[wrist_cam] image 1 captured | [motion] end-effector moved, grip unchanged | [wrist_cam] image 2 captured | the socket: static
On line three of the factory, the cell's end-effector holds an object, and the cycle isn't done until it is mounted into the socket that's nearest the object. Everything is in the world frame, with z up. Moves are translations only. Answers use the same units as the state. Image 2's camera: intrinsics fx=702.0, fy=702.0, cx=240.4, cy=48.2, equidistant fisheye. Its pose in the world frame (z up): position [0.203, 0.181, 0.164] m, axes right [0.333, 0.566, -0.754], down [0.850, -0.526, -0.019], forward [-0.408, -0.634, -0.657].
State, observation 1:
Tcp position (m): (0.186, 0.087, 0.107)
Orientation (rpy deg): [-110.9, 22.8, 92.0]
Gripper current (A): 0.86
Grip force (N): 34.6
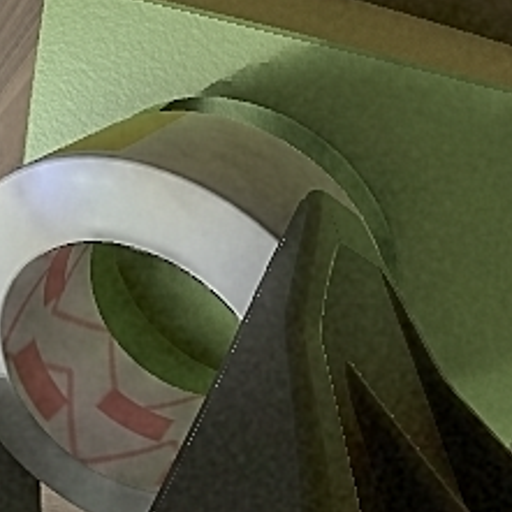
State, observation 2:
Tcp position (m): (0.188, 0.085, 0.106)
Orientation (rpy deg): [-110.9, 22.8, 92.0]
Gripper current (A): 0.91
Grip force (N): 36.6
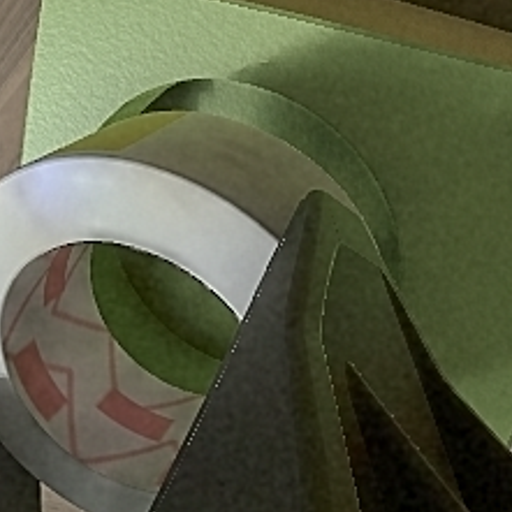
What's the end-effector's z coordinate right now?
0.106 m
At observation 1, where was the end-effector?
(0.186, 0.087, 0.107)
